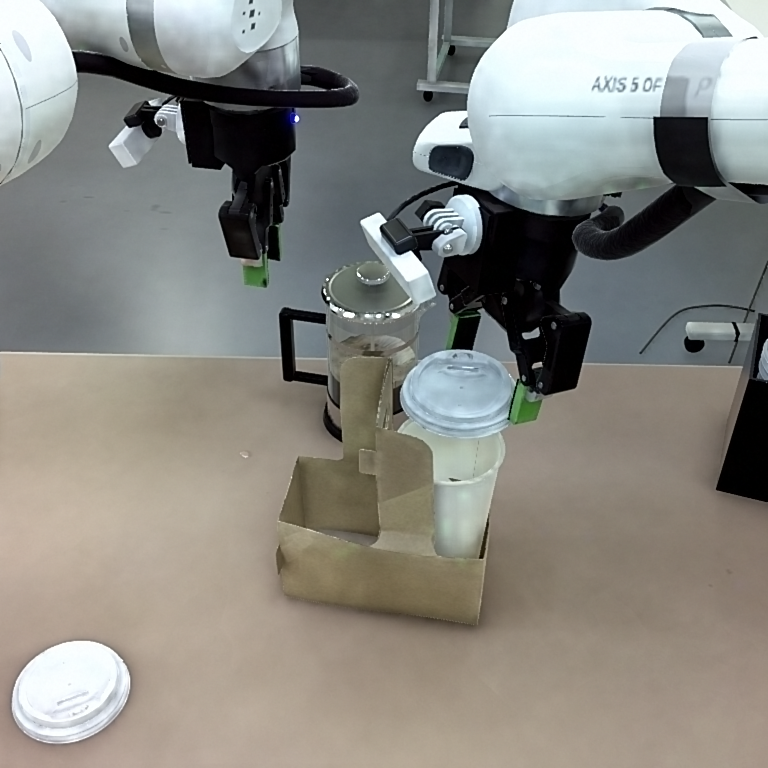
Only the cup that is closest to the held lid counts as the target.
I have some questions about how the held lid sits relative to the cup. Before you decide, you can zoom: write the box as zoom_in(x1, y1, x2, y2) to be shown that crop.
zoom_in(320, 330, 550, 560)
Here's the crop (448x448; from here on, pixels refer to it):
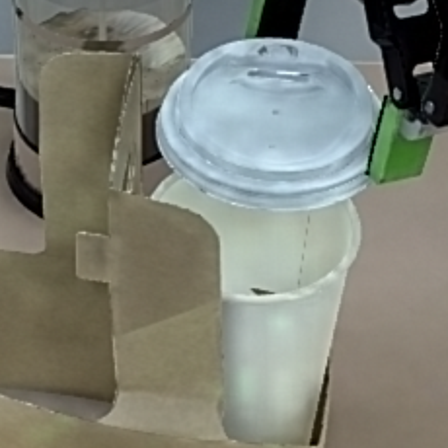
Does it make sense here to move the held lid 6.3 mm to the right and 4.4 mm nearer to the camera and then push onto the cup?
No. That move goes the wrong way. Move the held lid 6.3 mm to the left and 4.4 mm nearer to the camera. Then guide it straight on.
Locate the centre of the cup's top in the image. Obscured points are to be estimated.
(251, 221)
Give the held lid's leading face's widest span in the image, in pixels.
235
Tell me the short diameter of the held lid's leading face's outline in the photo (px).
151
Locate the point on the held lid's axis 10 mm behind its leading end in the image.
(275, 113)
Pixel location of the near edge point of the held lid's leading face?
(268, 211)
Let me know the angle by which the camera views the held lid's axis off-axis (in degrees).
50
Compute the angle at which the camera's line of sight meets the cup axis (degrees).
48
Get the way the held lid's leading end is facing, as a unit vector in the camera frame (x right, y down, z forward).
[-0.02, 0.77, 0.64]
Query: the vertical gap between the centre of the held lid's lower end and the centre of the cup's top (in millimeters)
44.4
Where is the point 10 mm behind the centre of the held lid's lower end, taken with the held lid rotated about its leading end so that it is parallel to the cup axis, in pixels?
(274, 113)
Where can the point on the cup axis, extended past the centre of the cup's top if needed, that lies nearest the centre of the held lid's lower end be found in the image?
(256, 138)
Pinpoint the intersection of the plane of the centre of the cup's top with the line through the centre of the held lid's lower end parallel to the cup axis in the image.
(267, 215)
